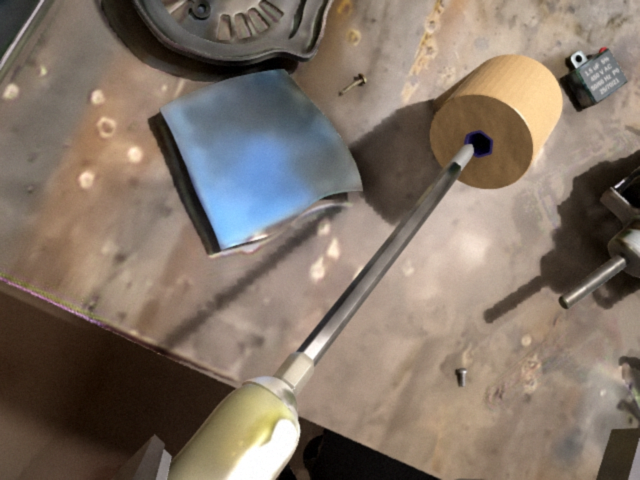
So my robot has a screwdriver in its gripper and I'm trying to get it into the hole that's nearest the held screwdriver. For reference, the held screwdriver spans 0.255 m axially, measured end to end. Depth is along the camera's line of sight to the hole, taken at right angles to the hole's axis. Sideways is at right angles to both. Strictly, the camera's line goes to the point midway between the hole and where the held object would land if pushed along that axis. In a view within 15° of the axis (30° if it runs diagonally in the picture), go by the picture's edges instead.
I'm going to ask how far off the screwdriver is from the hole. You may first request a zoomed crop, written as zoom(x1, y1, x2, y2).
zoom(420, 100, 520, 200)
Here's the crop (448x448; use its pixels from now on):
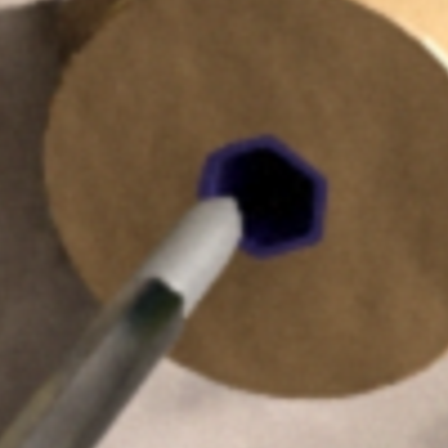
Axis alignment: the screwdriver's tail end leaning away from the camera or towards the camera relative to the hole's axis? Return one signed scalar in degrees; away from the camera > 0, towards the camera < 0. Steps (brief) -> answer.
If it were straight, the screwdriver would be seen about 36° from end-on
It's seen about 35° from end-on
Its tail end leans 36 - 35 = 1° towards the camera, so its leading end points away from the camera
Final answer: -1
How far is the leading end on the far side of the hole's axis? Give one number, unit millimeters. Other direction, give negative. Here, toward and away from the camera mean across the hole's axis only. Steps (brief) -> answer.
Leading end at (230, 203), hole at (263, 198)
Gap along the axis ≈ 7.5 mm
Pushed straight in, it lands at (259, 167)
Its miss has a component of 22.4 px towards the camera
Scale that way ≈ 8.55 px/mm
Offset = 22.4 / 8.55 = 2.6 mm
Final answer: -2.6
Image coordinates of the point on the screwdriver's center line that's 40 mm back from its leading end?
(64, 416)
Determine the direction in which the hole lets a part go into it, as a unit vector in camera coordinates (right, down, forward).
[0.55, -0.59, 0.60]
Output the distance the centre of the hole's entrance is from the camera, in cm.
25.7 cm
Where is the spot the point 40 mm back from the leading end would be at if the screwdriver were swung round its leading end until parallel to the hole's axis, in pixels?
(61, 419)
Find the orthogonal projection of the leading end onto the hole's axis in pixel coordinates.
(235, 234)
